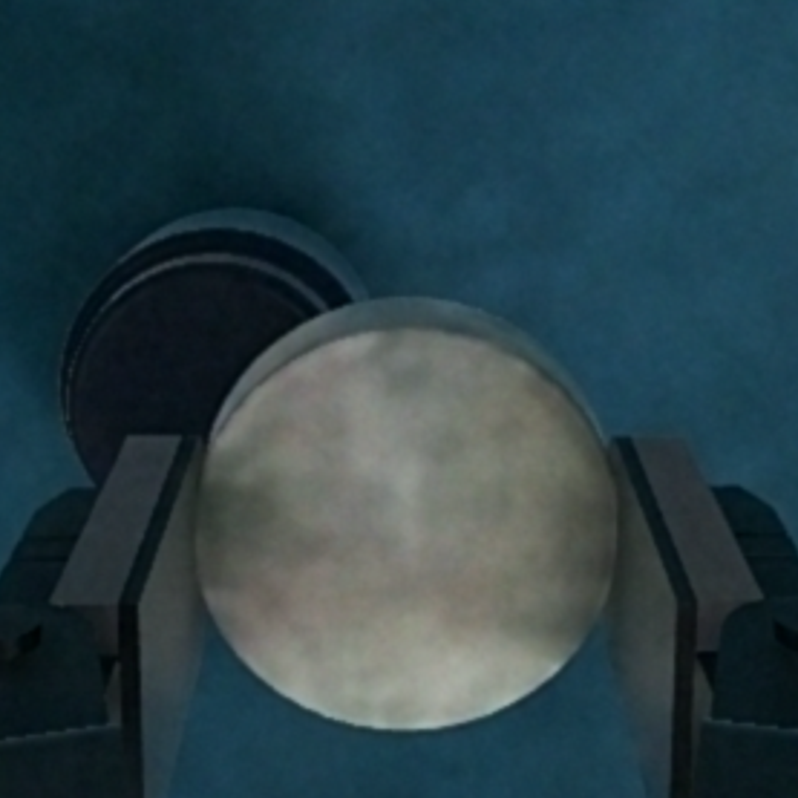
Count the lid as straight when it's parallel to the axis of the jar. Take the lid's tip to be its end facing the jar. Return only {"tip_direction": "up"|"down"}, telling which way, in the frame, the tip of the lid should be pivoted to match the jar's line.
{"tip_direction": "down"}
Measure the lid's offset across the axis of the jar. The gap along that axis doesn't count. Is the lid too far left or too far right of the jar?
right
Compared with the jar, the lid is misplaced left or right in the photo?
Right
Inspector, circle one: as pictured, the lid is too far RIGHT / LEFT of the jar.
Right
